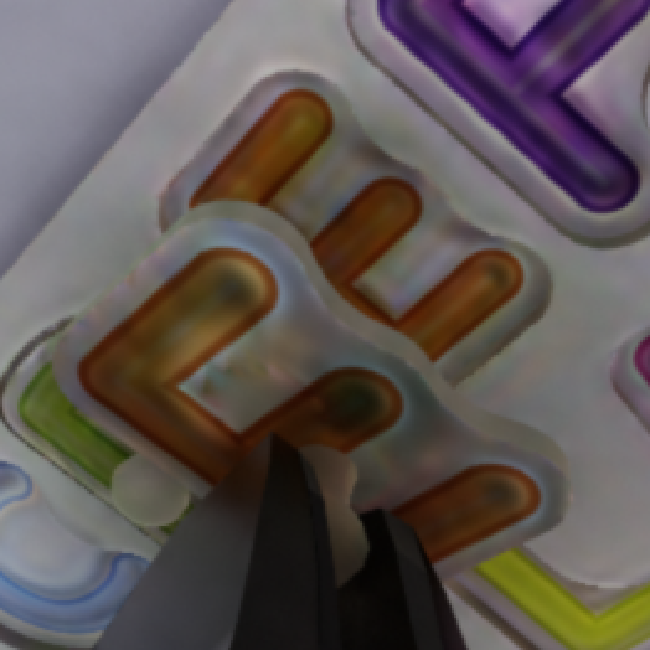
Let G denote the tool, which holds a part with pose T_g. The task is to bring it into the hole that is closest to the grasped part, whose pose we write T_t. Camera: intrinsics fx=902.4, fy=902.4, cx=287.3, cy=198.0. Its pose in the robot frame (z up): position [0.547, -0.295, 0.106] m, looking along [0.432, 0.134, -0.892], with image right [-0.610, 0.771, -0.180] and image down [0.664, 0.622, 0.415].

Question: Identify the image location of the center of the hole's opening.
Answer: (349, 255)
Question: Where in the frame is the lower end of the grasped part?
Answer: (310, 412)
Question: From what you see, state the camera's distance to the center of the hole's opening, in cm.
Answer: 11.4 cm
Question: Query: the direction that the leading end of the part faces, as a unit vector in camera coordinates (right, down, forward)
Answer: [0.20, -0.53, 0.82]
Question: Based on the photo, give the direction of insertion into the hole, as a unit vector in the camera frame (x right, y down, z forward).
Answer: [0.18, -0.42, 0.89]
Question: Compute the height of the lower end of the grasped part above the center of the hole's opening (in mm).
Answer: 31.4 mm
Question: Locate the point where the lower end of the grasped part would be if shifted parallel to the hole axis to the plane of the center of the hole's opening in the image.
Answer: (349, 256)
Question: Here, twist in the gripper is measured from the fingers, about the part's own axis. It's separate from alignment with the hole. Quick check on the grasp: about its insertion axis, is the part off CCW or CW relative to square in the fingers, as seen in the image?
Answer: CCW
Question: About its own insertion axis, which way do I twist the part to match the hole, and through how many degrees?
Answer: Counterclockwise, through 4 degrees.
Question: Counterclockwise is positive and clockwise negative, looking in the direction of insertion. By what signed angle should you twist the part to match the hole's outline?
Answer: +4°
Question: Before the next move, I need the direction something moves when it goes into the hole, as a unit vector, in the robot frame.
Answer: [0.00, 0.00, -1.00]
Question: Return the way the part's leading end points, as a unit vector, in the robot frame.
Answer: [-0.12, -0.07, -0.99]
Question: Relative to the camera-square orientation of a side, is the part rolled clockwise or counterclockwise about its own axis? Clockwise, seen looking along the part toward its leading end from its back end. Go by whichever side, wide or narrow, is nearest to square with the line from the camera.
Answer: clockwise
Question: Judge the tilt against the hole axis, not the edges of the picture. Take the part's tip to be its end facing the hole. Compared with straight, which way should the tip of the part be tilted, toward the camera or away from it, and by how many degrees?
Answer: Away from the camera, 8°
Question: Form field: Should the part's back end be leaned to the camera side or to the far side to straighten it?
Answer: The back end should be leaned 8° to the camera side.
